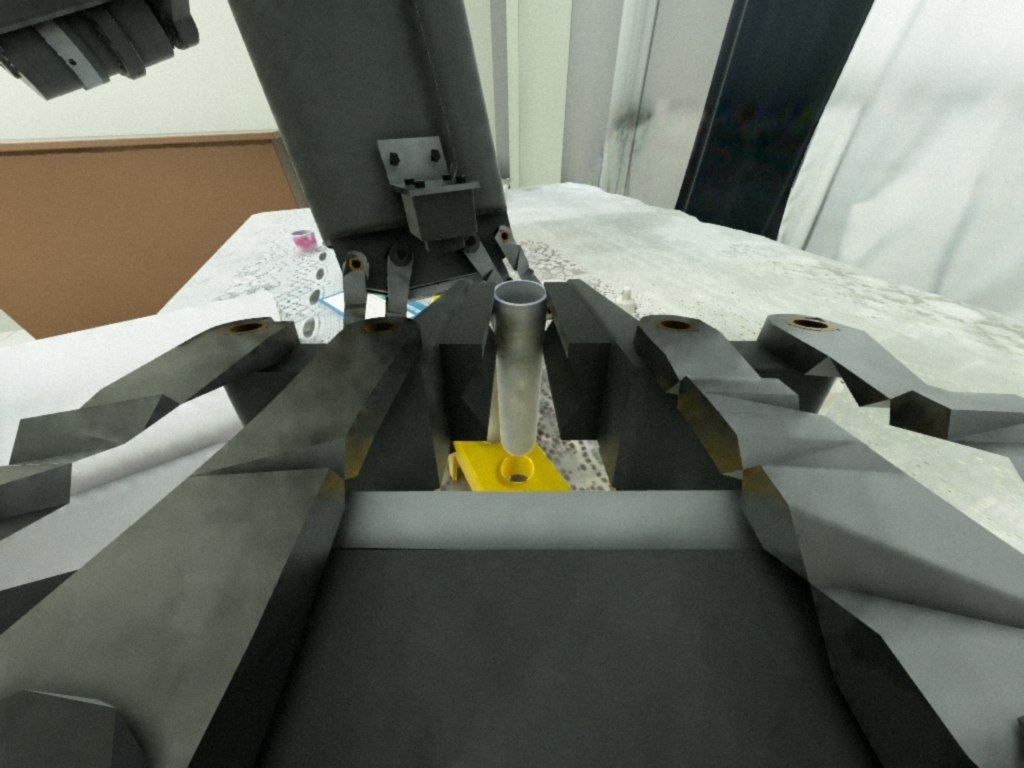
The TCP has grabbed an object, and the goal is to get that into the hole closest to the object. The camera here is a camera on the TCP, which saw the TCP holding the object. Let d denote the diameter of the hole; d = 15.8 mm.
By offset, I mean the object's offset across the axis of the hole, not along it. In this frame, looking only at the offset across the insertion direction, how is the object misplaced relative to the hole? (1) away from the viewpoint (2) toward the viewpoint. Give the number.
2
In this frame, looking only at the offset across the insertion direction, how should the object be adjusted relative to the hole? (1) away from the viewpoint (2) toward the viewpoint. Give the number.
1
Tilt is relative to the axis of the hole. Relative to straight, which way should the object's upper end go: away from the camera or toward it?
Its upper end should go away from the camera.
